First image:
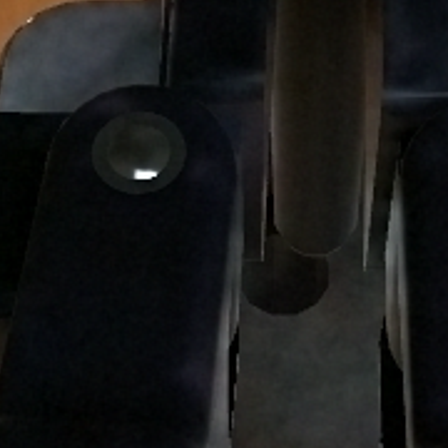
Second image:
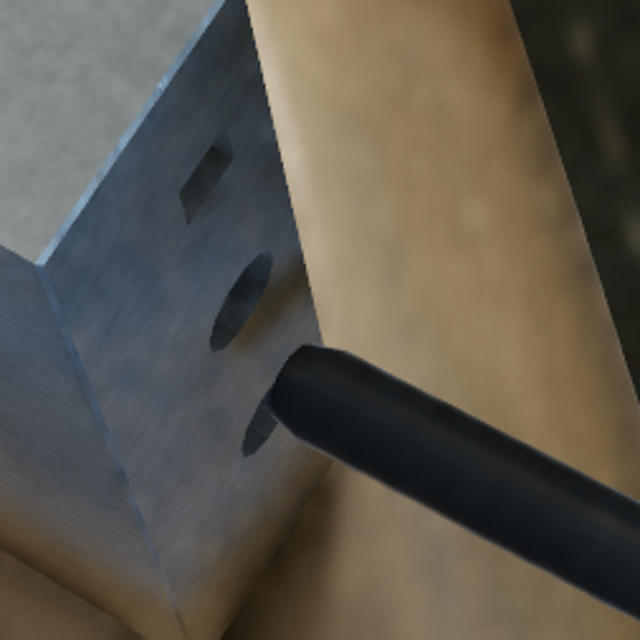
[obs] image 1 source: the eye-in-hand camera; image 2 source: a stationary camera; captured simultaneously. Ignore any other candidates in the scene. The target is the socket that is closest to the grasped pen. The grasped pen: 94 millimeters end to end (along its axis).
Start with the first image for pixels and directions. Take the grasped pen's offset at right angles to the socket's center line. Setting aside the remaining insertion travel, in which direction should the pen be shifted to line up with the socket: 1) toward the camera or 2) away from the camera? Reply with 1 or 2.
1
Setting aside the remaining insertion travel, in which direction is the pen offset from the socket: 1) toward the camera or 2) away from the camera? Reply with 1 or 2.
2
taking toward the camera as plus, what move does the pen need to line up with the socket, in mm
+2.5 mm
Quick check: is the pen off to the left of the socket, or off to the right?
It's off to the right.
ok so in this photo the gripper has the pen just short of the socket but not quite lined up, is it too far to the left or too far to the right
too far to the right
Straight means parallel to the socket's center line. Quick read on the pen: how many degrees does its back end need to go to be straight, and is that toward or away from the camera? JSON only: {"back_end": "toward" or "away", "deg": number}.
{"back_end": "away", "deg": 7}
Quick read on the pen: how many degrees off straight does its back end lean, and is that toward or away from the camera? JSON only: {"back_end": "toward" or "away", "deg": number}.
{"back_end": "toward", "deg": 7}
